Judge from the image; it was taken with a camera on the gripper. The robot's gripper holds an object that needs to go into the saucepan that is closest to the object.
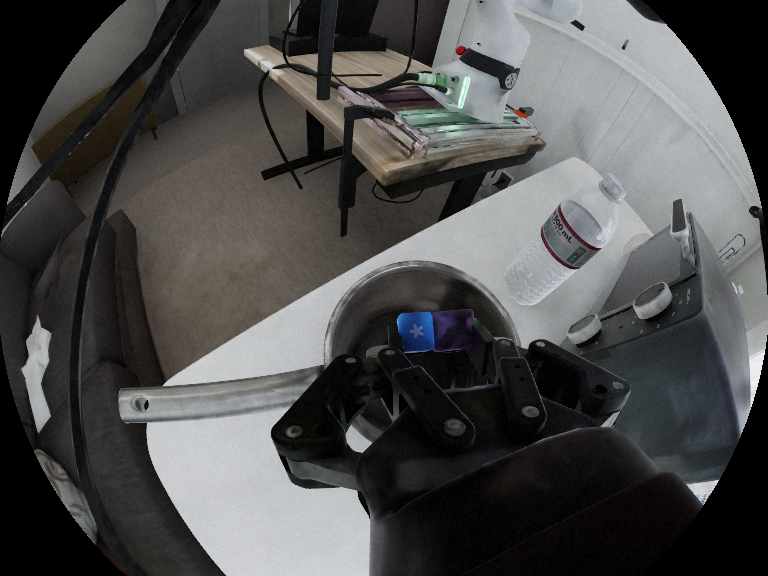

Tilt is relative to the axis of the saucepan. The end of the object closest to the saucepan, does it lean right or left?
It leans right.

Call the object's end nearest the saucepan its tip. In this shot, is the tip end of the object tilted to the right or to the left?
It's tilted to the right.

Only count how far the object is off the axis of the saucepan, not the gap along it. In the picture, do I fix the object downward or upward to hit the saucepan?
Fix it downward in the picture.

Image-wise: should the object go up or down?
Down

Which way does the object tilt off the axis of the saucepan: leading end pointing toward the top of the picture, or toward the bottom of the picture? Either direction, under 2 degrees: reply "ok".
up

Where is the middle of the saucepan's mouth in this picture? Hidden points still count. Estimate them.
x=434, y=350

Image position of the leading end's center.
x=429, y=335

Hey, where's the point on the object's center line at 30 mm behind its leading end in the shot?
x=438, y=329

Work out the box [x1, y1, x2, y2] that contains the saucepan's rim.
[330, 264, 519, 453]

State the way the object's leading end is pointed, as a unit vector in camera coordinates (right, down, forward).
[0.00, 0.30, 0.95]

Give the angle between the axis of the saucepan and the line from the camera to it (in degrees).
24.3 degrees

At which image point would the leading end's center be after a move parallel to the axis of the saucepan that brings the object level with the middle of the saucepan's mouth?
x=426, y=339

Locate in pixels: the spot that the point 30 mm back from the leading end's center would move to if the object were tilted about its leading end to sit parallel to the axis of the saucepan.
x=444, y=319

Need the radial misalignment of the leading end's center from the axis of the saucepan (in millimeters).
10 mm
